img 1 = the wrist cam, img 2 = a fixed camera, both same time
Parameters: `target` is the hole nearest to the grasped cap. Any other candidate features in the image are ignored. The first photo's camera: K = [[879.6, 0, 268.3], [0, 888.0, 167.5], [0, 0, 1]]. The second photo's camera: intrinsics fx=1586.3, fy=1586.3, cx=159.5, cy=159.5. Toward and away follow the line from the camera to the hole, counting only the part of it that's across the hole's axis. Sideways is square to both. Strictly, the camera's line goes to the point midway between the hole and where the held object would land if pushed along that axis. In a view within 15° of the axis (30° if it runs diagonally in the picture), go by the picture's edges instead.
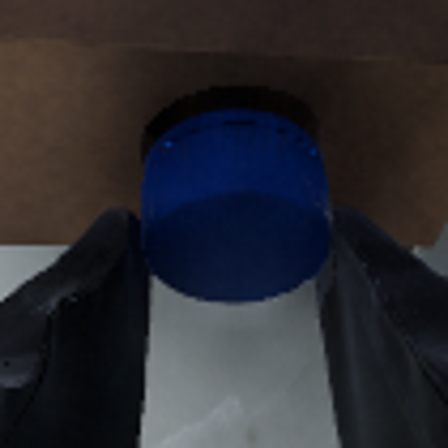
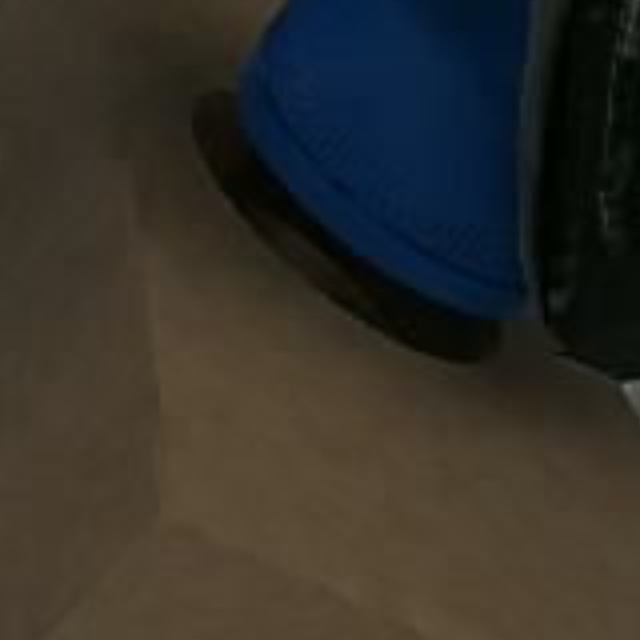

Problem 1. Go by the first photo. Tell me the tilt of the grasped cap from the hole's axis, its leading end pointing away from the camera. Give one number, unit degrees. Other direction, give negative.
+4.6
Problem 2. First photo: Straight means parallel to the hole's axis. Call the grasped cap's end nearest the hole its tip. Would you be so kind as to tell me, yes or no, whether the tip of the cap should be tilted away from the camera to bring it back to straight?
No
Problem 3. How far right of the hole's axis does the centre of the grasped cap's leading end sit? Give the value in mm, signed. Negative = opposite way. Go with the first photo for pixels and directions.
-0.1
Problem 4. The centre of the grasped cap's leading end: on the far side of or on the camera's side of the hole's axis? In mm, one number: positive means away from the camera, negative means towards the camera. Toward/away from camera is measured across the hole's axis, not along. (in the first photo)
+0.5
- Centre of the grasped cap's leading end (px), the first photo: [234, 175]
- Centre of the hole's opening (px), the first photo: [232, 149]
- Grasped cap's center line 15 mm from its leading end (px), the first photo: [237, 250]
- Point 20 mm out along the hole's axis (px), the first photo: [243, 253]
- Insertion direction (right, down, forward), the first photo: [-0.11, -0.79, 0.61]
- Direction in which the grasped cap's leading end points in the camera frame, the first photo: [-0.05, -0.74, 0.67]
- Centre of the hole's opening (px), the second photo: [349, 219]
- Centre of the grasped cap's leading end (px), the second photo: [394, 177]
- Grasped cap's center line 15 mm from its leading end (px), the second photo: [516, 27]
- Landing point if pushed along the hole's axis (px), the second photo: [354, 222]
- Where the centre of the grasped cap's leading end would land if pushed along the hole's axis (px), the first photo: [232, 151]
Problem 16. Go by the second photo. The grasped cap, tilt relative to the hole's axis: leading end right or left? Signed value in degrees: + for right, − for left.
+1.5
